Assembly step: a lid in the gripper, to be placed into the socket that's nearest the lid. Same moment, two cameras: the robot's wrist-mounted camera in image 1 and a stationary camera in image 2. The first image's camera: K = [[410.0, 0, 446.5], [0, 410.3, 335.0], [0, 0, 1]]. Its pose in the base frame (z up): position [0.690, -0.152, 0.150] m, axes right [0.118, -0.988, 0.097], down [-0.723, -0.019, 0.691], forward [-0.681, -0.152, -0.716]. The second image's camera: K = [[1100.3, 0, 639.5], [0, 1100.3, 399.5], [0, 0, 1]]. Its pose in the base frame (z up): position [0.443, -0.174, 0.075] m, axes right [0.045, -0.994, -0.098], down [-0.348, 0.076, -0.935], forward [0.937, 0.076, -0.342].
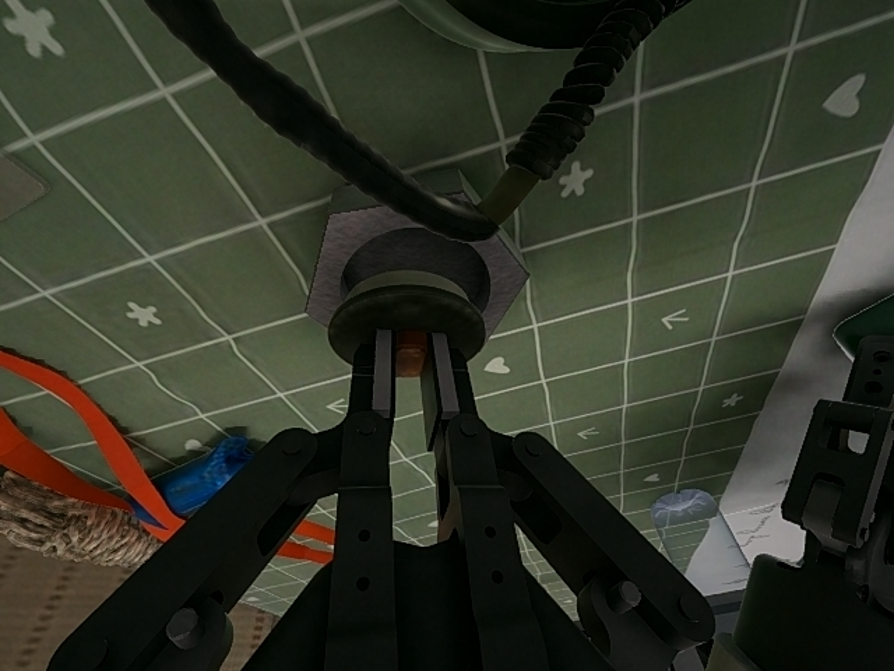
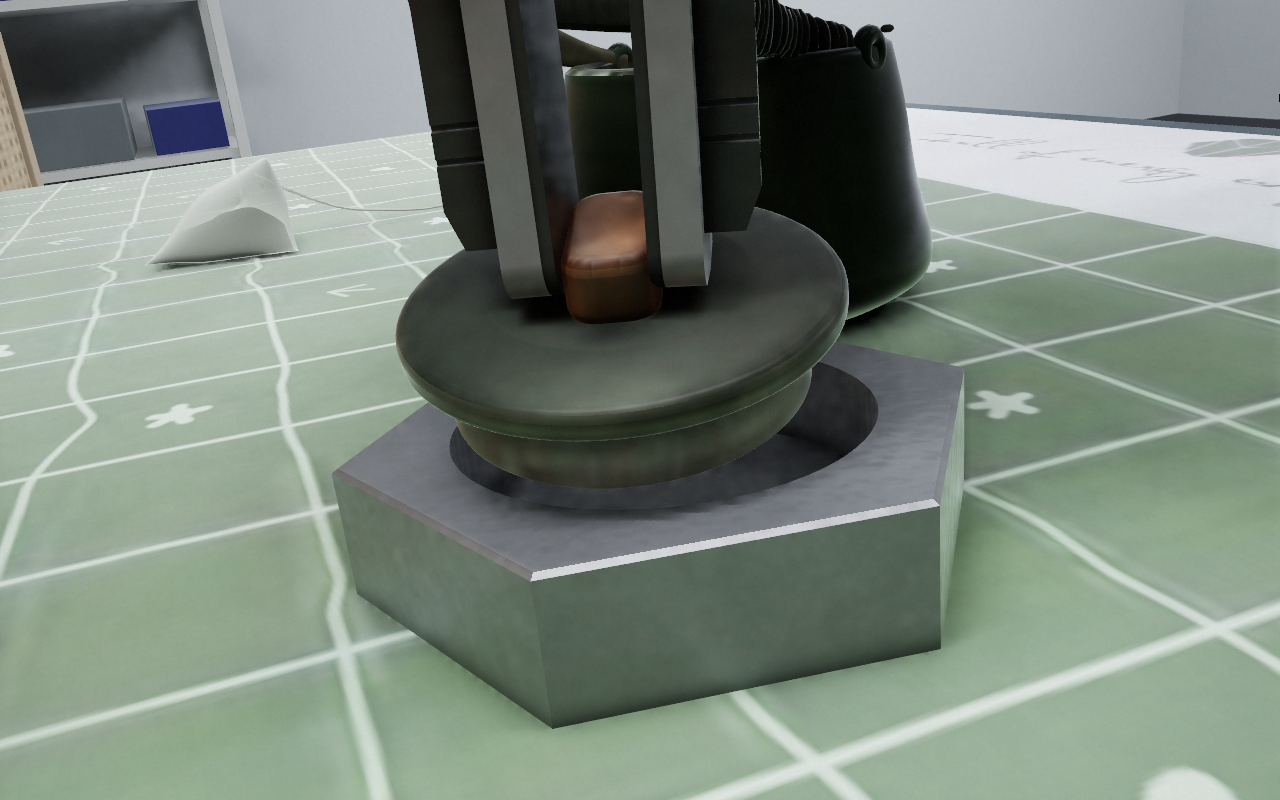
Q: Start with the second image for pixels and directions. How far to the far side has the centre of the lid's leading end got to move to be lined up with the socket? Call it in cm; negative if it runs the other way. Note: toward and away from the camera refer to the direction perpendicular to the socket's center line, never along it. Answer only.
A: 0.30
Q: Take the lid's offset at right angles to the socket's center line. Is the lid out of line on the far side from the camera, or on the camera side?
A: On the camera side, 3.0 mm.
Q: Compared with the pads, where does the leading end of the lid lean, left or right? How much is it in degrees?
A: 0 degrees
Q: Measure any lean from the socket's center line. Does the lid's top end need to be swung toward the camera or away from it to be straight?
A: The top end needs to be swung away from the camera.
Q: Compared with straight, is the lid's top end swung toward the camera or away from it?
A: The top end is swung toward the camera.
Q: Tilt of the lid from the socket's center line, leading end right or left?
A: right
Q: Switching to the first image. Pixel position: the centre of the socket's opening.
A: [416, 294]
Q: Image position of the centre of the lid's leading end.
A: [408, 311]
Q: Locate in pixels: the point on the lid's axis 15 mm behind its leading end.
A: [408, 343]
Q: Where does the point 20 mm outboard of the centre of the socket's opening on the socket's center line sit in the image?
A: [419, 328]
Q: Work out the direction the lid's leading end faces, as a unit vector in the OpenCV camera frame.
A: [-0.06, -0.84, 0.55]
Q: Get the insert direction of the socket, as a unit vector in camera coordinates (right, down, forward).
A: [-0.10, -0.69, 0.72]
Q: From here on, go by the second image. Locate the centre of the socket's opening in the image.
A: [661, 415]
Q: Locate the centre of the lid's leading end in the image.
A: [631, 379]
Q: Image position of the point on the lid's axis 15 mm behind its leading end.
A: [617, 282]
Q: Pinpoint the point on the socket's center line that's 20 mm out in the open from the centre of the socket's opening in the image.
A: [648, 278]
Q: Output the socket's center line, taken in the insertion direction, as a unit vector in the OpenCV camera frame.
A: [0.10, 0.93, 0.34]
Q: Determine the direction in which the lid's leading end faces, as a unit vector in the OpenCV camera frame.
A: [0.12, 0.83, 0.54]
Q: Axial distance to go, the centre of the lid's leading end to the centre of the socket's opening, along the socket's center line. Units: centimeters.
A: 0.68 cm
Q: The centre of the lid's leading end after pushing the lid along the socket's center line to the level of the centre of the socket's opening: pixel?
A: [636, 425]
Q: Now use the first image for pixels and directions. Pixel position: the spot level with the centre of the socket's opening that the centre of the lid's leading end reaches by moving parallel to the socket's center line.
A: [407, 300]
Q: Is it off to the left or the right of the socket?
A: left
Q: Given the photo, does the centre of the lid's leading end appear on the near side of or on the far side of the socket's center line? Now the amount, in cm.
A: 0.29 cm to the far side
